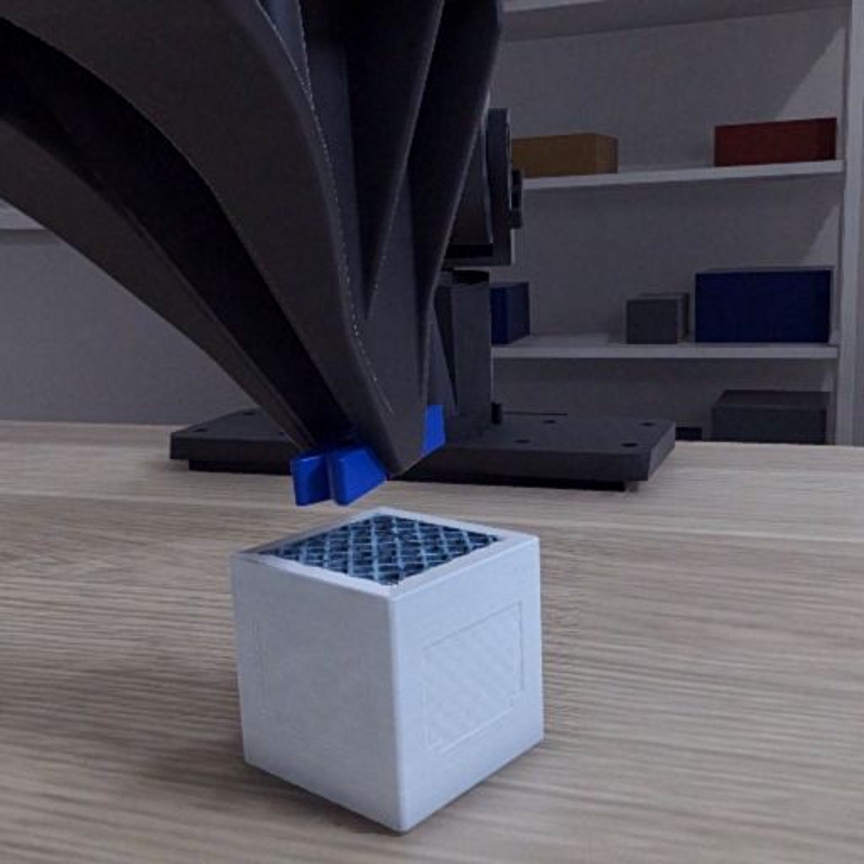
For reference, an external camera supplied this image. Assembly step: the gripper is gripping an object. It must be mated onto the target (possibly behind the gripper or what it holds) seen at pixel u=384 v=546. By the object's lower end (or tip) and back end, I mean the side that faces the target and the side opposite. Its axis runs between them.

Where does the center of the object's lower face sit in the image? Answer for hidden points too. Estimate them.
x=377, y=473

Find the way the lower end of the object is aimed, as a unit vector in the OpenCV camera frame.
[0.10, 0.98, 0.19]

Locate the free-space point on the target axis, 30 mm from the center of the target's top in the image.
x=376, y=374

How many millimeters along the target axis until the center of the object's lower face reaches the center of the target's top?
12 mm

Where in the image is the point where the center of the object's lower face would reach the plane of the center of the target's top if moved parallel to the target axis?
x=380, y=536

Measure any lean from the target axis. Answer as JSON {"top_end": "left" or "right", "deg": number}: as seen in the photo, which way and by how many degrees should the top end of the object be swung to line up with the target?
{"top_end": "right", "deg": 3}

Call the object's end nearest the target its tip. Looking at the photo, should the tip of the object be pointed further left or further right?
It should be pointed further left.

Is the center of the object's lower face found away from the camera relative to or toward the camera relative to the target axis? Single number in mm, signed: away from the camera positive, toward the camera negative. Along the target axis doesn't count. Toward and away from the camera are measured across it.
6

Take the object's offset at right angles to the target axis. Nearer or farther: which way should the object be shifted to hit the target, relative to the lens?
Nearer

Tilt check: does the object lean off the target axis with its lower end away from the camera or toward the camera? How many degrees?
0°
